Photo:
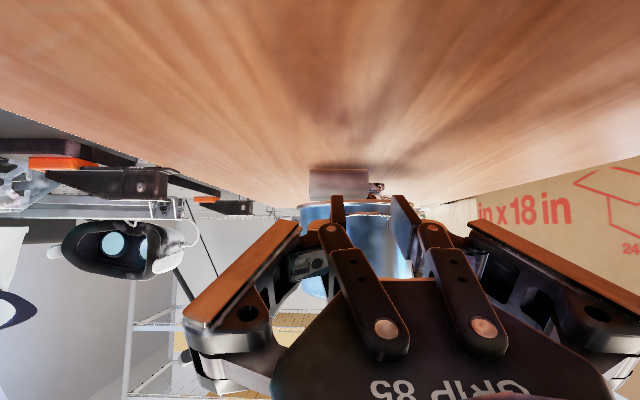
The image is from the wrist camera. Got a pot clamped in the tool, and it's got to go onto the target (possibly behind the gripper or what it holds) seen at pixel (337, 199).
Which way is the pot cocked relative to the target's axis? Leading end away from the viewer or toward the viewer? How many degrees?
0°
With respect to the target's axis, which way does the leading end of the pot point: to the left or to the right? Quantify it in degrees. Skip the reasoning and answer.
left, 1°
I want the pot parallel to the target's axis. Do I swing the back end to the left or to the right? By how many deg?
left, 1°
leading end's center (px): [353, 205]
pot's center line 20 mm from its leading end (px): [354, 229]
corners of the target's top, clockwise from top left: [308, 197], [368, 197], [362, 201], [309, 201]
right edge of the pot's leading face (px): [413, 204]
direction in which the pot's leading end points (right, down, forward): [-0.01, -0.99, 0.12]
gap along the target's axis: 5.2 mm
